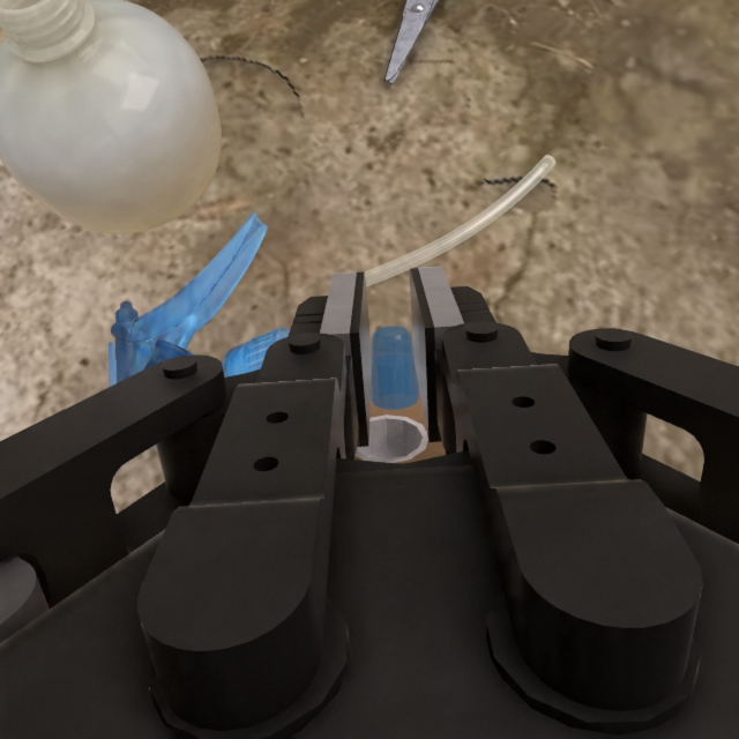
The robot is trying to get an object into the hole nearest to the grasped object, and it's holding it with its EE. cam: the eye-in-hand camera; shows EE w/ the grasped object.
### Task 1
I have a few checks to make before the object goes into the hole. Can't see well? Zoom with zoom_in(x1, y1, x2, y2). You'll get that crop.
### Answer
zoom_in(300, 310, 510, 520)
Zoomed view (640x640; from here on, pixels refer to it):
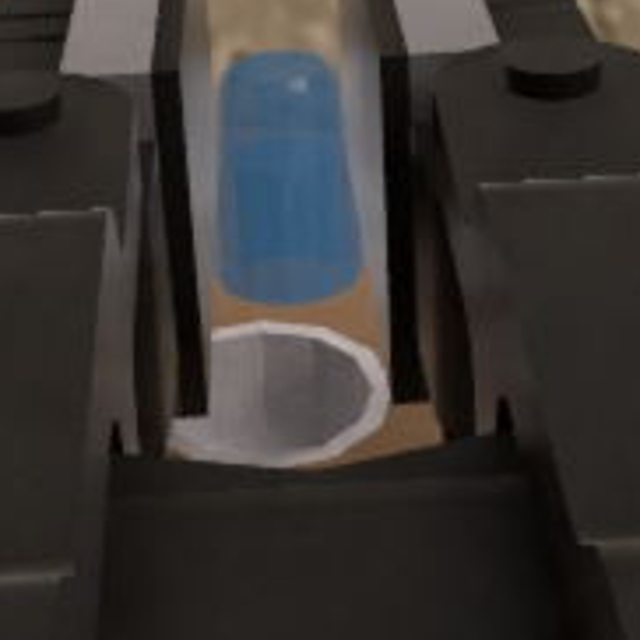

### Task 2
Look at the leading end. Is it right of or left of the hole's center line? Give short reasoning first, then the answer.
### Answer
Leading end at (288, 276), hole at (264, 391)
Gap along the axis ≈ 12.0 mm
Pushed straight in, it lands at (294, 404)
Its miss has a component of 29.4 px right
Scale that way ≈ 12.51 px/mm
Offset = 29.4 / 12.51 = 2.4 mm
=> Right

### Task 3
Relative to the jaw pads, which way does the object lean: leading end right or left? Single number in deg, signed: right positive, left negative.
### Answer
0

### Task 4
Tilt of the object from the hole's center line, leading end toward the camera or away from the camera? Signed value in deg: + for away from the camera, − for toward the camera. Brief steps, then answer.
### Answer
Leading end at (288, 276)
10 mm back along its center line: (282, 154)
If it were straight, that would be at (284, 162)
The difference has a component of 8.6 px away from the camera
At about 6.41 px/mm, that's 8.6 / 6.41 = 1.3 mm
Its tail end leans asin(1.3 / 10) = 7° that way, so its leading end points toward the camera
=> -7

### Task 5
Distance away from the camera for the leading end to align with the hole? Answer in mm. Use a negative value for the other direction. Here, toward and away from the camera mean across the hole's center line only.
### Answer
1.9

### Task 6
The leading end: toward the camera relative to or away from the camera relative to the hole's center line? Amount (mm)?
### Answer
Toward, 1.9 mm

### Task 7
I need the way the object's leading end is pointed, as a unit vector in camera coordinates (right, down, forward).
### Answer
[0.07, 0.93, 0.36]

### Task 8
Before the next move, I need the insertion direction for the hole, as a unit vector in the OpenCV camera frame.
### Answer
[0.05, 0.87, 0.49]

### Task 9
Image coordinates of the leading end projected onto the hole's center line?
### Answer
(257, 264)
